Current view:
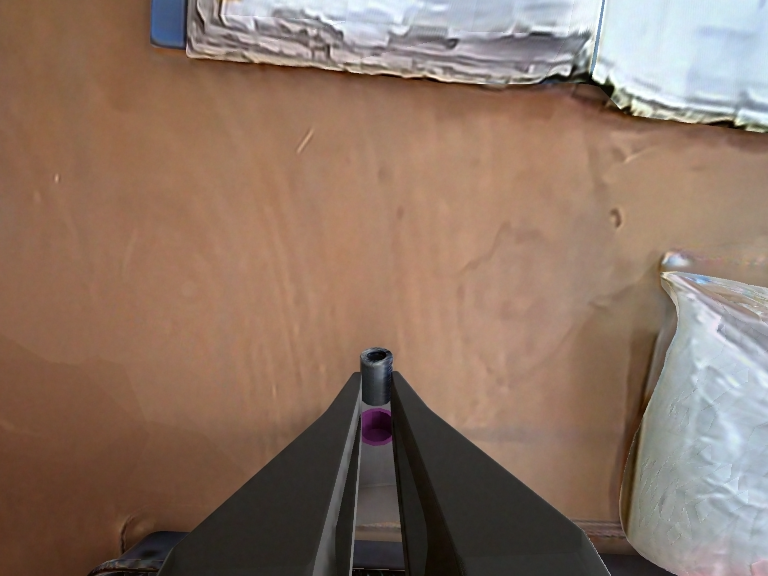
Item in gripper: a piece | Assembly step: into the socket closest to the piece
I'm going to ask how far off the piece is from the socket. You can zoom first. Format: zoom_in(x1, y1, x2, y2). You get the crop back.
zoom_in(280, 340, 430, 490)
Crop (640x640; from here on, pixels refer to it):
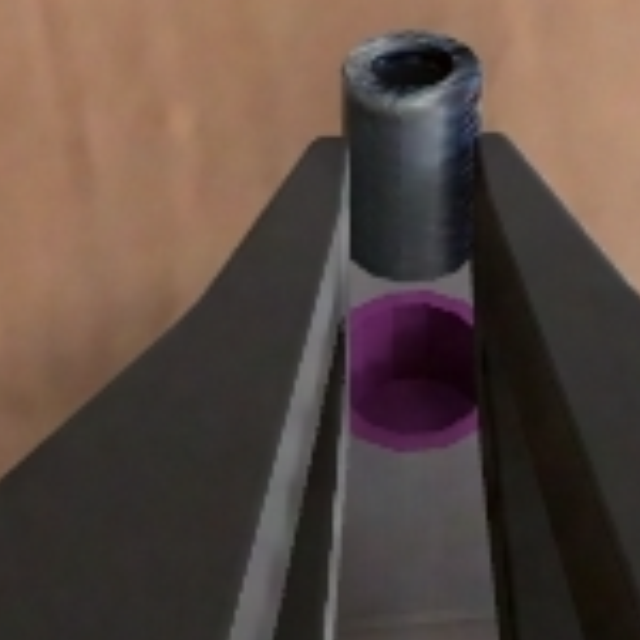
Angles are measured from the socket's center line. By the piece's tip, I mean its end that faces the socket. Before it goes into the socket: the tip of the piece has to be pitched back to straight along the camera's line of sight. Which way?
Away from the lens
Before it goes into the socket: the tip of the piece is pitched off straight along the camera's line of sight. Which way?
Toward the lens
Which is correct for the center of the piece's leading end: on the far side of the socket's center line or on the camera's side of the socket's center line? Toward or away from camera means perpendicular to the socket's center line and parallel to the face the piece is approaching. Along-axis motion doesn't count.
Camera's side
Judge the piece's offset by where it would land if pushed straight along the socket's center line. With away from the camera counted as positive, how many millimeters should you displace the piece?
3.8 mm
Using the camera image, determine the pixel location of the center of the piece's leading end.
(411, 239)
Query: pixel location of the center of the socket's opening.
(414, 365)
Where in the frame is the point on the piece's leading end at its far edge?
(411, 196)
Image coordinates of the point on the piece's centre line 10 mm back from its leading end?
(411, 147)
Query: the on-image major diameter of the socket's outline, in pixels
158
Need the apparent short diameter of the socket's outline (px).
129
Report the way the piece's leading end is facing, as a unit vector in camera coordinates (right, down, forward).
[-0.01, 0.95, 0.30]
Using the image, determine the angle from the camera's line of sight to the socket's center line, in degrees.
41
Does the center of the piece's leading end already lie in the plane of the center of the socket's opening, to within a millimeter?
No
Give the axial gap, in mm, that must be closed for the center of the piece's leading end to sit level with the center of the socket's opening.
20.4 mm
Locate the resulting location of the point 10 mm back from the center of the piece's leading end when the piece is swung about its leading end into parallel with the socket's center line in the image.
(411, 153)
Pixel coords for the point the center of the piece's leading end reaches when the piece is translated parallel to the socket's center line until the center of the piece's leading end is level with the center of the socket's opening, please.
(410, 396)
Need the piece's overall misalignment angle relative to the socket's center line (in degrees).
5
